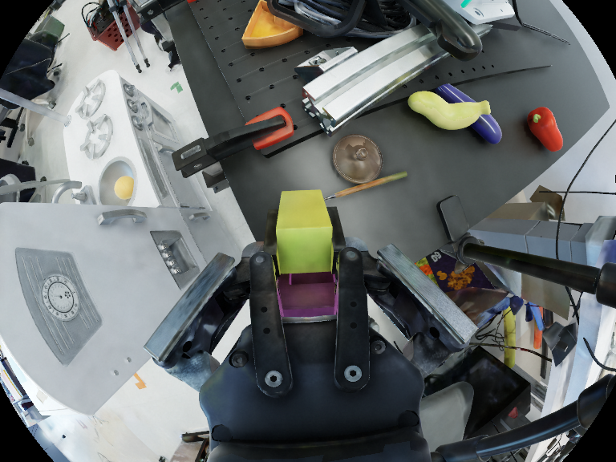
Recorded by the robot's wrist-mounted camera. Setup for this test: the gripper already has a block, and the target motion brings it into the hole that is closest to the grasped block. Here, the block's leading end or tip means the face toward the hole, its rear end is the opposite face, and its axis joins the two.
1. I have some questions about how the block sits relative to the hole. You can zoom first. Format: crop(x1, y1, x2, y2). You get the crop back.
crop(240, 180, 390, 330)
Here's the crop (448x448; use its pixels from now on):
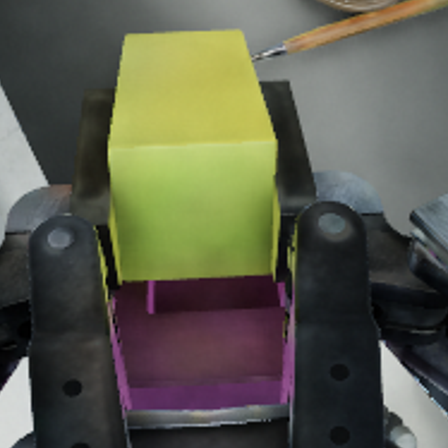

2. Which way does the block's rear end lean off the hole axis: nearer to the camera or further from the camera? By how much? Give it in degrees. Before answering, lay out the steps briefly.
If it were straight, the block would be seen about 52° from end-on
It's seen about 58° from end-on
Its rear end leans 58 - 52 = 6° further from the camera, so its leading end points nearer to the camera
Answer: Further, 6°

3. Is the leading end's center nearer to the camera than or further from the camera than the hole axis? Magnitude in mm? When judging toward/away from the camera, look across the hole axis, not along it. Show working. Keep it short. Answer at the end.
Leading end at [191, 197], hole at [213, 213]
Gap along the axis ≈ 5.5 mm
Pushed straight in, it lands at [192, 215]
Its miss has a component of 1.3 px nearer to the camera
Scale that way ≈ 2.73 px/mm
Offset = 1.3 / 2.73 = 0.5 mm
Answer: Nearer, 0.5 mm

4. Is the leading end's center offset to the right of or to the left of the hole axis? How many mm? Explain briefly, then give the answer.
Leading end at [191, 197], hole at [213, 213]
Gap along the axis ≈ 5.5 mm
Pushed straight in, it lands at [192, 215]
Its miss has a component of 21.1 px to the left
Scale that way ≈ 4.28 px/mm
Offset = 21.1 / 4.28 = 4.9 mm
Answer: Left, 4.9 mm

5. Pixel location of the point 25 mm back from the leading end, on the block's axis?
[187, 97]

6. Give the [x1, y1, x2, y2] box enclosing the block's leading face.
[121, 134, 273, 283]

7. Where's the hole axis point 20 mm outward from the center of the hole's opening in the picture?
[212, 143]

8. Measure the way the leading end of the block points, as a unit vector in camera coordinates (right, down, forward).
[0.02, 0.88, 0.48]

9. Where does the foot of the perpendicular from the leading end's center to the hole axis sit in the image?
[213, 195]

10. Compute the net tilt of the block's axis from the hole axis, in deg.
6°
